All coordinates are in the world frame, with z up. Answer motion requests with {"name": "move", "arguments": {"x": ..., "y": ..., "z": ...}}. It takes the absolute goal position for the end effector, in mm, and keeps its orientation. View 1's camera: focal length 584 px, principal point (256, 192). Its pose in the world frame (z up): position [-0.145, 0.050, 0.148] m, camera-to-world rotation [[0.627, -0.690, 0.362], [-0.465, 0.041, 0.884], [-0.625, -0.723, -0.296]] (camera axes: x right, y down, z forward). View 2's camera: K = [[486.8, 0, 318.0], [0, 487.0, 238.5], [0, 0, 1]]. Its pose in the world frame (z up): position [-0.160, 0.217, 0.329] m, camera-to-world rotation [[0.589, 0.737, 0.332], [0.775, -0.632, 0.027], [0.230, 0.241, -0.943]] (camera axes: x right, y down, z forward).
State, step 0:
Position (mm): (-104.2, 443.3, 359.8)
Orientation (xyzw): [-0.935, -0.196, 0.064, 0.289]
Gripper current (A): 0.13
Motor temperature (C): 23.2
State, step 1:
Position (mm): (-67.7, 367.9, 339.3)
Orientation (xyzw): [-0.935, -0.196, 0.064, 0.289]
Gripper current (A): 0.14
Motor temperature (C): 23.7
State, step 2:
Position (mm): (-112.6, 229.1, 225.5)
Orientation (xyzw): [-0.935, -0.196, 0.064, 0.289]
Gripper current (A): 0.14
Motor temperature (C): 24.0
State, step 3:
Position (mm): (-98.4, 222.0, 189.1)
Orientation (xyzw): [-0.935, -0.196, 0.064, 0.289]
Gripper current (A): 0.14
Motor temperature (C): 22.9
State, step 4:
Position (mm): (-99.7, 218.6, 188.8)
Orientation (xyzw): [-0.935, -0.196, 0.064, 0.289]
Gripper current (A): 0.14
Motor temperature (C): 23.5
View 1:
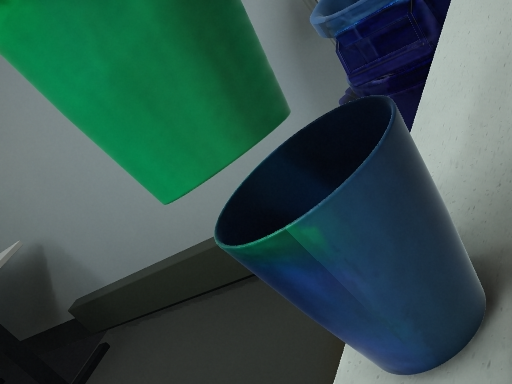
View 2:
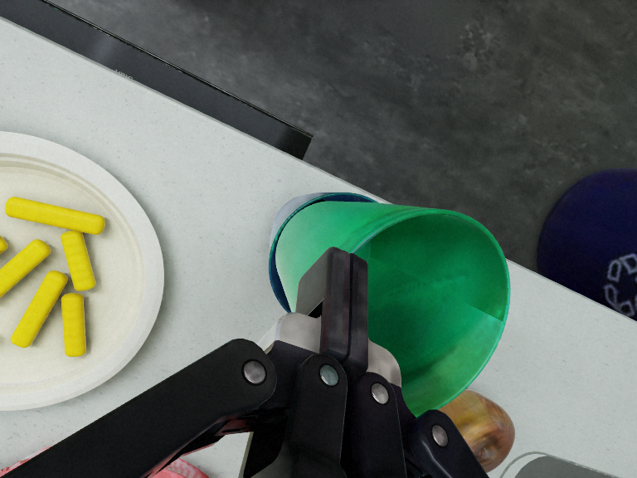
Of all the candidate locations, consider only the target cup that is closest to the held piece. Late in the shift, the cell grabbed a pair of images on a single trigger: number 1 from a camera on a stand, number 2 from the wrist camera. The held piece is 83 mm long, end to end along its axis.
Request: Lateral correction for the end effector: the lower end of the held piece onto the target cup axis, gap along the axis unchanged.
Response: {"name": "move", "arguments": {"x": -80.3, "y": 221.6, "z": 188.8}}

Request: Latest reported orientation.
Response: [-0.935, -0.196, 0.064, 0.289]

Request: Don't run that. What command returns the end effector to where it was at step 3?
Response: {"name": "move", "arguments": {"x": -98.4, "y": 222.0, "z": 189.1}}

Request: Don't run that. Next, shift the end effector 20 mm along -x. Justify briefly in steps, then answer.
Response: Now at (-99.7, 218.6, 188.8)
Move by (-20.0, 0.0, 0.0)
x: -99.7 - 20.0 = -119.7
y: 218.6 + 0.0 = 218.6
z: 188.8 + 0.0 = 188.8
=> {"name": "move", "arguments": {"x": -119.7, "y": 218.6, "z": 188.8}}
